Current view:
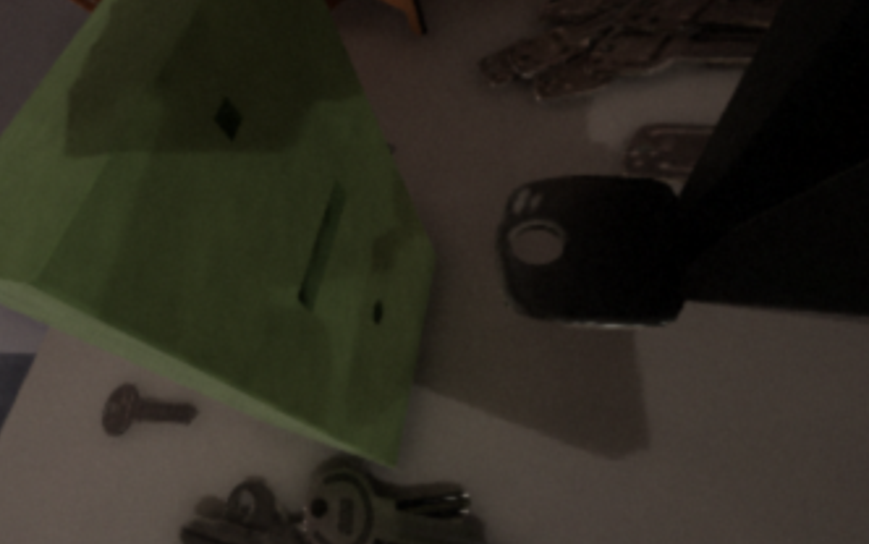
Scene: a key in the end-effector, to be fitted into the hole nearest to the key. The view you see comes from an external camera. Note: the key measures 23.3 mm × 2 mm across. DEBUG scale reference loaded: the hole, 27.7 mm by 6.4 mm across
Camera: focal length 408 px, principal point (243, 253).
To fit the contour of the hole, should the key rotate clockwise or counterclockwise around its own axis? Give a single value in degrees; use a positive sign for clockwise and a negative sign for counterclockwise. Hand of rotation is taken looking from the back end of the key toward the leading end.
9
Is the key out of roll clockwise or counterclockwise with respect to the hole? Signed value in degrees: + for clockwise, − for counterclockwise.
-9
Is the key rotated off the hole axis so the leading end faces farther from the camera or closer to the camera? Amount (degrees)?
5 degrees closer
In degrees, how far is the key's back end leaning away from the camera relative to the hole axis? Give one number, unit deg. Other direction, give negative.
5
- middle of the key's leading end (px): (494, 244)
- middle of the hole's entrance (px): (324, 242)
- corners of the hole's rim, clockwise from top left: (336, 176), (347, 195), (311, 313), (296, 299)
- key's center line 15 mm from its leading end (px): (620, 249)
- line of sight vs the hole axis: 62 degrees
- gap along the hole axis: 28 mm
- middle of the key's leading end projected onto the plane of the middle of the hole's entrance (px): (332, 242)
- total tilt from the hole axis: 6 degrees
